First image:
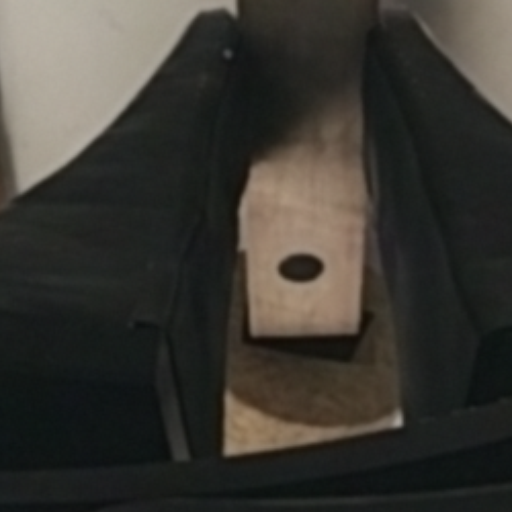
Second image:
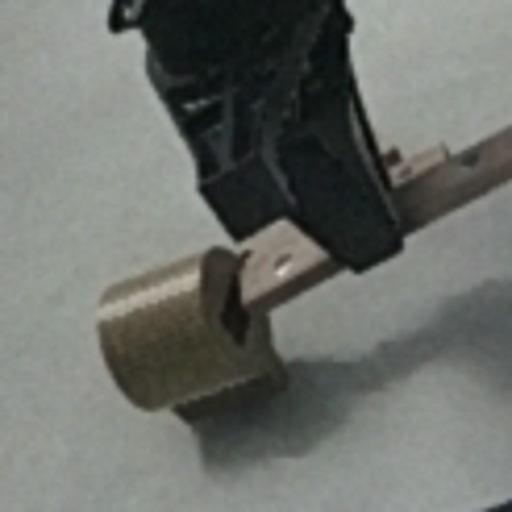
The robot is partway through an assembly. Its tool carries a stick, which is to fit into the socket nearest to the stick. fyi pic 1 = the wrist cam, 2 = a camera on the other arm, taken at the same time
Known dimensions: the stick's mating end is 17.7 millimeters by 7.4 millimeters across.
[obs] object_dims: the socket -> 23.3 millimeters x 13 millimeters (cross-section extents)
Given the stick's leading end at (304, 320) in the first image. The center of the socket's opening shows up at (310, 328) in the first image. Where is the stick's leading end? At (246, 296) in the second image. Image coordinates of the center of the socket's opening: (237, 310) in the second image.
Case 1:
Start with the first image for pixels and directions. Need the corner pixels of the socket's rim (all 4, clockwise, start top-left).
(248, 288), (375, 312), (375, 368), (240, 344)

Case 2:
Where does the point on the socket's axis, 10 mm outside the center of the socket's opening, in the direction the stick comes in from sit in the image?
(325, 294)

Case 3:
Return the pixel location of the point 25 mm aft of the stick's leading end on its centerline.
(304, 220)

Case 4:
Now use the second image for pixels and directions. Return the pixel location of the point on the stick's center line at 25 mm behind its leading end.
(306, 262)

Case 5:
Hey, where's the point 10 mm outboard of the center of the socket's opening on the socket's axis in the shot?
(260, 302)

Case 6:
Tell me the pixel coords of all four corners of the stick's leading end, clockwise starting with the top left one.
(239, 271), (251, 286), (253, 321), (241, 306)

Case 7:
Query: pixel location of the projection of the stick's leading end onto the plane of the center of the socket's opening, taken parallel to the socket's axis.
(234, 300)

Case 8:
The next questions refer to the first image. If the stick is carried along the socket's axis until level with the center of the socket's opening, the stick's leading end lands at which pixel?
(297, 336)

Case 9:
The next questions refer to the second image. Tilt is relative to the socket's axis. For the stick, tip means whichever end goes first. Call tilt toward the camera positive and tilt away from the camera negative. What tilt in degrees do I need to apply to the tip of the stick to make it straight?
-11.6°

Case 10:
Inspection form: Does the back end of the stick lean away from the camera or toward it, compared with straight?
The back end leans 11.6° away from the camera.

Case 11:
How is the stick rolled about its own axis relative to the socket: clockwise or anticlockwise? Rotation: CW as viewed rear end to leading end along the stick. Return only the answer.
anticlockwise

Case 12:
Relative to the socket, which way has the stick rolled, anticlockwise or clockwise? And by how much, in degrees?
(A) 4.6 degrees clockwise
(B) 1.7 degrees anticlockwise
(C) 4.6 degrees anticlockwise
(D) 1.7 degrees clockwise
C

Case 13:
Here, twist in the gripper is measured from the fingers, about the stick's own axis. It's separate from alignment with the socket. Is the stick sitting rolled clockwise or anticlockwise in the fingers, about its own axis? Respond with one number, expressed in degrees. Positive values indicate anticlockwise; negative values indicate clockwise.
+0.3

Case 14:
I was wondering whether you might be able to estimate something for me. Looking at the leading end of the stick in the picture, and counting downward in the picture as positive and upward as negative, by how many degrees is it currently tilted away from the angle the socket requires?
+7.7°

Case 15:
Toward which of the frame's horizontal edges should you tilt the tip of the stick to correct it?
Toward the top edge
